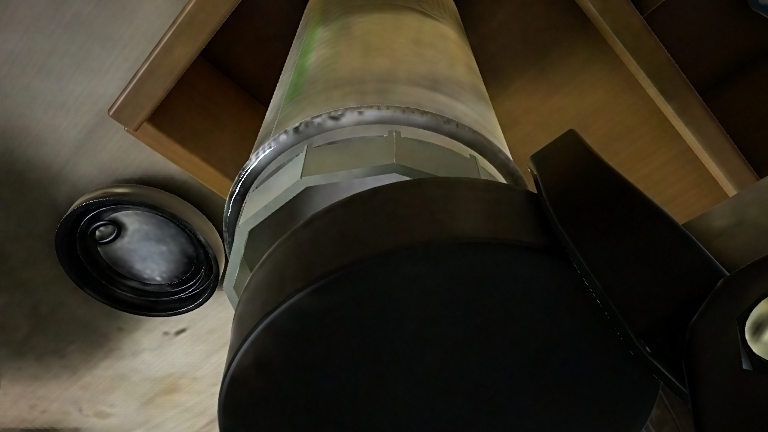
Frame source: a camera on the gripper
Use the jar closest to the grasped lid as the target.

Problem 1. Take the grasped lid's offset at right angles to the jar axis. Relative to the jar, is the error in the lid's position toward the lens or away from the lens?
Away from the lens
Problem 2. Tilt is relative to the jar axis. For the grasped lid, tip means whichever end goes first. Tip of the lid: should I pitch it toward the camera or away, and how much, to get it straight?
Toward, 5°
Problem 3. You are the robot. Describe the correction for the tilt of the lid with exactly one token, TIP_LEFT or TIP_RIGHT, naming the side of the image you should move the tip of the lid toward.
TIP_RIGHT
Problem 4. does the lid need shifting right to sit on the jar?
no
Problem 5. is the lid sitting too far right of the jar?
yes
